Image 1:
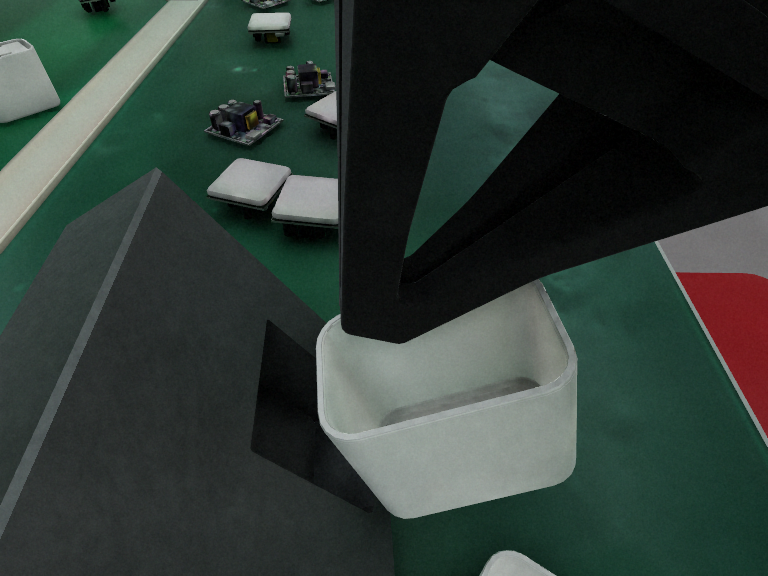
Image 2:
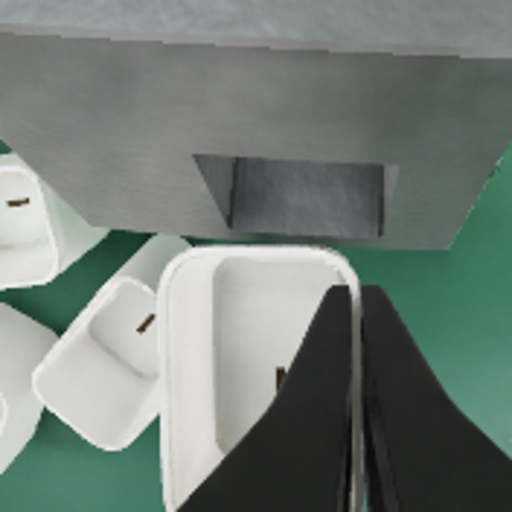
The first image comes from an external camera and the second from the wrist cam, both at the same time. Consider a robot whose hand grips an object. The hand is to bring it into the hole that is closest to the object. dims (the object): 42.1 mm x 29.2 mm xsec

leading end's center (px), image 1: (351, 428)
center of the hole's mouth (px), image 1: (322, 420)
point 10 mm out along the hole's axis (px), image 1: (359, 407)
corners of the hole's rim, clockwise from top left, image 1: (267, 318), (368, 401), (374, 516), (249, 450)
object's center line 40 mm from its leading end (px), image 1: (533, 381)
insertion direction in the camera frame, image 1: [-0.87, 0.38, 0.32]
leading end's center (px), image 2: (270, 245)
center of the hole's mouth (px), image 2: (300, 203)
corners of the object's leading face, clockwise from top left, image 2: (176, 244), (339, 245), (340, 245), (220, 244)
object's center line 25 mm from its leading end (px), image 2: (272, 389)
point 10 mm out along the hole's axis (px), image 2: (296, 259)
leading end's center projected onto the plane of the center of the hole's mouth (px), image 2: (274, 201)
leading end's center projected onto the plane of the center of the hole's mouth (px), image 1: (321, 438)
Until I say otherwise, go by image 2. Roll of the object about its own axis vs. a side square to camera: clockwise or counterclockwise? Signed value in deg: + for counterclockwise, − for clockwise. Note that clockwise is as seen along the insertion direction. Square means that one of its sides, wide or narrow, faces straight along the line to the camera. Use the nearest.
5
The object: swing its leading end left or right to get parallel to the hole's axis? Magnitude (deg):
right, 5 deg
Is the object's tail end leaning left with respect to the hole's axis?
no
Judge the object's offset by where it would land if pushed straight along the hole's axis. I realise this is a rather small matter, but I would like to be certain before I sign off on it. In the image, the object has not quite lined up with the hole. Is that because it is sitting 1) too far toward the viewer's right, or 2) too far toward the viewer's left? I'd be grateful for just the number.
2
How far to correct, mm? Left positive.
-4.6 mm
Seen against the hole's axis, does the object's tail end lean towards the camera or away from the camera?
away
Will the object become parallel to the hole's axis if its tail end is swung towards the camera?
yes
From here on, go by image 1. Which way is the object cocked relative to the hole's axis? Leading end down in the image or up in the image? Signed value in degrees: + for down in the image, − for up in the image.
-4
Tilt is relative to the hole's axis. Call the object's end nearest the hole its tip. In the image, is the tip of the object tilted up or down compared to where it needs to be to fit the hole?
up
